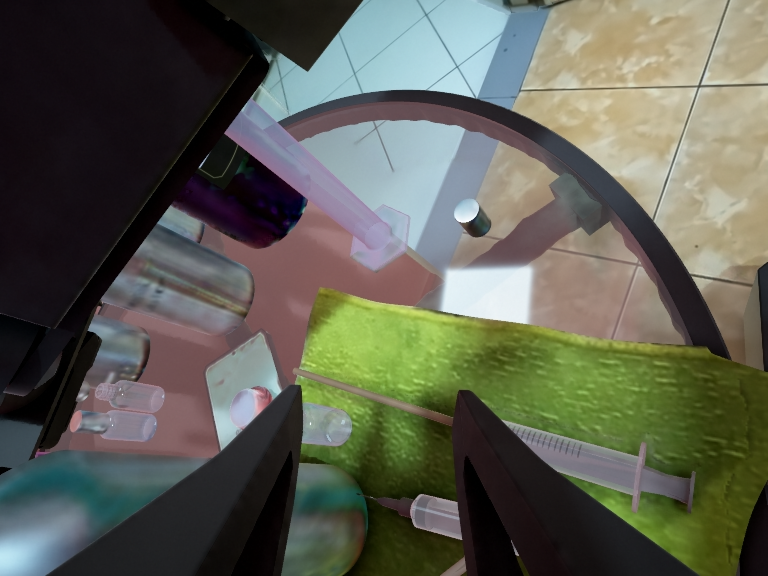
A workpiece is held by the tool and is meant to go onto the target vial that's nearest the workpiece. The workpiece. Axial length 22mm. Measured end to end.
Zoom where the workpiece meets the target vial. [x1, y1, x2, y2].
[20, 350, 120, 450]
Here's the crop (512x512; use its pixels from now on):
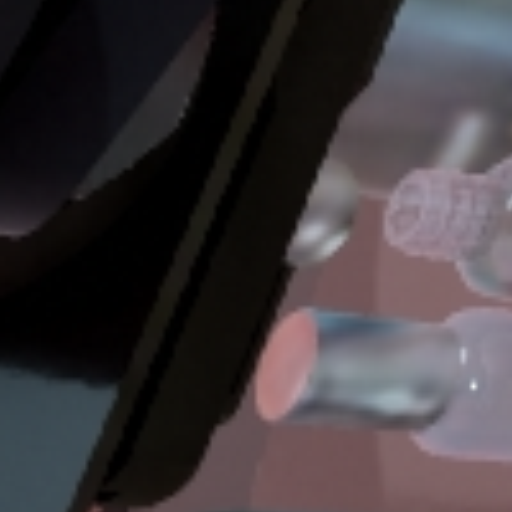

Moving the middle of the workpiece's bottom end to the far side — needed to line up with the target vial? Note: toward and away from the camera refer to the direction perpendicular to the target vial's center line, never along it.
yes

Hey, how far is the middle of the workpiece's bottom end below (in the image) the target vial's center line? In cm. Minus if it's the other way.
0.28

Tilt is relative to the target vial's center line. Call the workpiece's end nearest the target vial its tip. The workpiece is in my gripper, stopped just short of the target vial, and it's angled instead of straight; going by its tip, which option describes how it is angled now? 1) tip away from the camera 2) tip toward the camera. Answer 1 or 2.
1

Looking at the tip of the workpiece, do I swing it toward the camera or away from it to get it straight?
Toward

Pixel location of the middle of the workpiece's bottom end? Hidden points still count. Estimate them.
(310, 212)

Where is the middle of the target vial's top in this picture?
(407, 208)

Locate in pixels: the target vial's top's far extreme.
(387, 205)

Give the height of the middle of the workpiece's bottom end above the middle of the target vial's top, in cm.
1.69

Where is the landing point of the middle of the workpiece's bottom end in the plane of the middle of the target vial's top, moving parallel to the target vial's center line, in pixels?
(421, 229)

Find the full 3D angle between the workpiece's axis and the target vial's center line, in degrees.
20.2
